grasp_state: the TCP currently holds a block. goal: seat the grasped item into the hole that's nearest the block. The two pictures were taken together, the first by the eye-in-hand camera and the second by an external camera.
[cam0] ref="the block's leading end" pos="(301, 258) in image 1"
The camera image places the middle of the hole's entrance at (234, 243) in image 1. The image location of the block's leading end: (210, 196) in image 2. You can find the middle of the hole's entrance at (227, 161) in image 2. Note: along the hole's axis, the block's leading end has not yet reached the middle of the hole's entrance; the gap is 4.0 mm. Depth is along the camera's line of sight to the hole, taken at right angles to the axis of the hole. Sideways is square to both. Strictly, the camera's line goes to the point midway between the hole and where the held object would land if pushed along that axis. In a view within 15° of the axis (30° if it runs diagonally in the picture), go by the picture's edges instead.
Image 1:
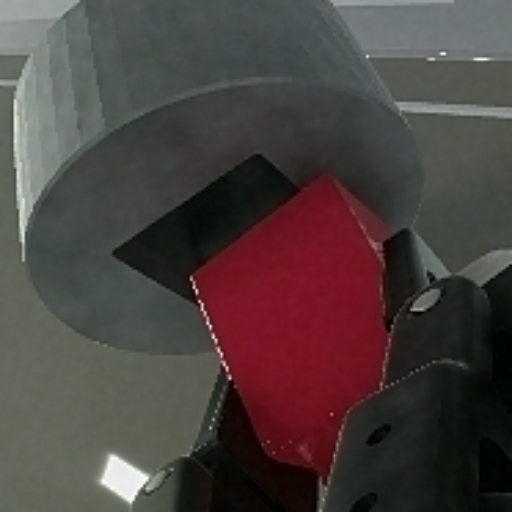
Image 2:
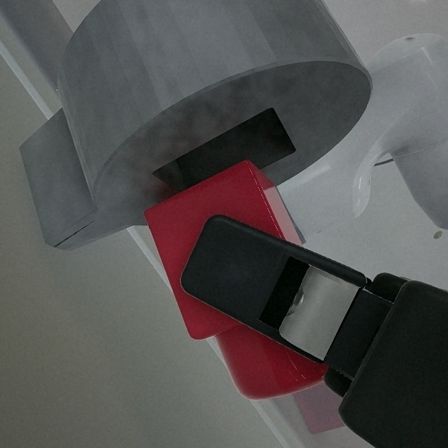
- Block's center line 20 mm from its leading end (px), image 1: (344, 341)
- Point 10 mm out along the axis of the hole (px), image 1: (248, 286)
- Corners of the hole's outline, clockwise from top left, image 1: (108, 253), (258, 151), (348, 232), (215, 316)
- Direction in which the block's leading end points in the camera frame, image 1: [-0.40, -0.61, 0.68]
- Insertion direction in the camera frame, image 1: [-0.34, -0.64, 0.69]
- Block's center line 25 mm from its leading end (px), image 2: (243, 275)
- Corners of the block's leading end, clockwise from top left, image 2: (141, 211), (247, 158), (273, 182), (182, 225)
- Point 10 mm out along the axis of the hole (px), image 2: (241, 192)
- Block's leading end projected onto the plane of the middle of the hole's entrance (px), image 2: (205, 184)
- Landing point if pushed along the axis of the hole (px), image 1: (294, 241)

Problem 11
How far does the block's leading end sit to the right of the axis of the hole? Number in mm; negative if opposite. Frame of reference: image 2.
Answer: -8

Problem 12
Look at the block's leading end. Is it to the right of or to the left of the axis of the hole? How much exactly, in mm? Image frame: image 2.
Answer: 8 mm left

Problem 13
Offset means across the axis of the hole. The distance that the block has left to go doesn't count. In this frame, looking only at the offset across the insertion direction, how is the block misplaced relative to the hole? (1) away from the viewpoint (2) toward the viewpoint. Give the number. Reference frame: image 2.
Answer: 1

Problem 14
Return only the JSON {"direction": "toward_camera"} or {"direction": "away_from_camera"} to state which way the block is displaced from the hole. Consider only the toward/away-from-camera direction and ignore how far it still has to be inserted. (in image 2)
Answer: {"direction": "away_from_camera"}

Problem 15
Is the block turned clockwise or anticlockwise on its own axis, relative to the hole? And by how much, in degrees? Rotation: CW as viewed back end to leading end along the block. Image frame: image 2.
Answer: 1 degree anticlockwise

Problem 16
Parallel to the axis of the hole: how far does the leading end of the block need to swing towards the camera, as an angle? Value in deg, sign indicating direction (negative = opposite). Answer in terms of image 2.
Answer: -4

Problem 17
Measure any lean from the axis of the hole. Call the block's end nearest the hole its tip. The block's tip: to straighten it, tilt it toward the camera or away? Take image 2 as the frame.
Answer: Away, by 4°.
